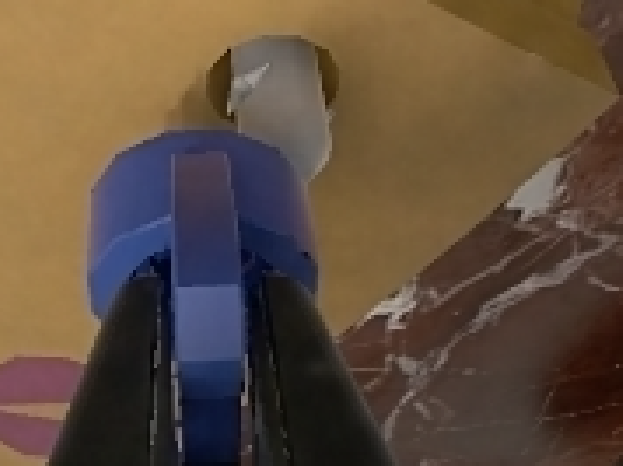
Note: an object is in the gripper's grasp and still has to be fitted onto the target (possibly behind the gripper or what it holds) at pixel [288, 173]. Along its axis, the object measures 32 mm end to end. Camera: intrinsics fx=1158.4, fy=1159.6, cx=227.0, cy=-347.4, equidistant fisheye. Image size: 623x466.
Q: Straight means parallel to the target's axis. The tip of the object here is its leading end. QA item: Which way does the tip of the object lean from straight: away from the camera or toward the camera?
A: The tip leans 5.4° away from the camera.
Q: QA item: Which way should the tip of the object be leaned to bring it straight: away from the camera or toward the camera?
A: The tip should be leaned 5.4° toward the camera.
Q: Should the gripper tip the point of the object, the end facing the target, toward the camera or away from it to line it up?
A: Toward the camera
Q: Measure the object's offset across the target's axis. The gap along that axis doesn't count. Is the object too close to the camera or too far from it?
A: Too far
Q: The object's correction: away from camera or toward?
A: Toward the camera.
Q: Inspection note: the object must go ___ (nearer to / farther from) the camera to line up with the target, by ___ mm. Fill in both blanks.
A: Nearer to, 2.3 mm
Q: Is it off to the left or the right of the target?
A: left
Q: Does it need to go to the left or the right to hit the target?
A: right
